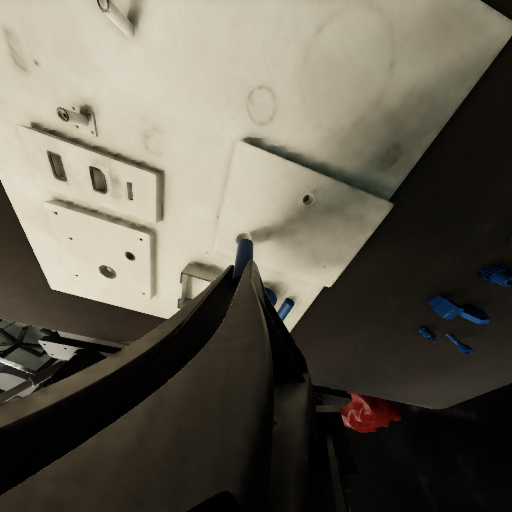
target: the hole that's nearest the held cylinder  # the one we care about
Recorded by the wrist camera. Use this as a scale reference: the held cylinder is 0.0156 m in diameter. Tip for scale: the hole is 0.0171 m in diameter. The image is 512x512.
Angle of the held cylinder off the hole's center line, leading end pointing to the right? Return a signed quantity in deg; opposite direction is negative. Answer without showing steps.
-6

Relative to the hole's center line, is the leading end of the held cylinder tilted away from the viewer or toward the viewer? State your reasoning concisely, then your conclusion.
Leading end at [245, 244]
30 mm back along its center line: [243, 265]
If it were straight, that would be at [241, 260]
The difference has a component of 5.0 px away from the viewer
At about 1.02 px/mm, that's 5.0 / 1.02 = 4.9 mm
Its tail end leans asin(4.9 / 30) = 9° that way, so its leading end points toward the viewer
Final answer: toward

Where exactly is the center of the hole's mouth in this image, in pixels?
[244, 240]

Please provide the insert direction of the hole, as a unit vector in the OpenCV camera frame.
[0.06, -0.49, 0.87]

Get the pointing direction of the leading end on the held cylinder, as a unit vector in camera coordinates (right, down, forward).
[0.00, -0.64, 0.77]

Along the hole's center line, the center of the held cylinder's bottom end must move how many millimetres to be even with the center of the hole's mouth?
Unclear at this size: roughly 1 to 19 mm. A closer look would settle it.

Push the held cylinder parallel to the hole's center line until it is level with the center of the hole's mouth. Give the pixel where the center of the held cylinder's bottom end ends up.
[247, 239]
